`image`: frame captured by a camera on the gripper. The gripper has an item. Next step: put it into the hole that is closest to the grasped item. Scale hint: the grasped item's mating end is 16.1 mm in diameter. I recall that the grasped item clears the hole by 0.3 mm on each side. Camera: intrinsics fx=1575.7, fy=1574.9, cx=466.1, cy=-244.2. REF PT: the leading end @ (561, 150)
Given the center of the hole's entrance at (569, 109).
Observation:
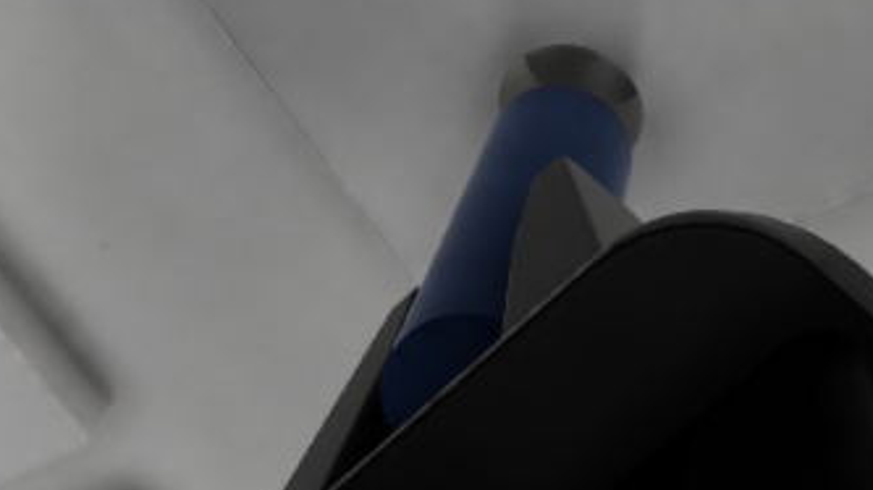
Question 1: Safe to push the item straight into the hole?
No. Tilt the item's rear end 10 degrees away from the camera, pivoting on its leading end. Then push it straight in.
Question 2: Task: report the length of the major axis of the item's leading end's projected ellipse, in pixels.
146
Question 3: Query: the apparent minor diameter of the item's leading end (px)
131
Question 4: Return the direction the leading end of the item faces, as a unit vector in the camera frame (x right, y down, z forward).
[0.20, -0.17, 0.96]
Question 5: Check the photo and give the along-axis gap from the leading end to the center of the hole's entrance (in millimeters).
7.8
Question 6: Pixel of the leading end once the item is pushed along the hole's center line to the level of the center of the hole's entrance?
(572, 112)
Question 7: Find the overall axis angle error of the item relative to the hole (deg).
10
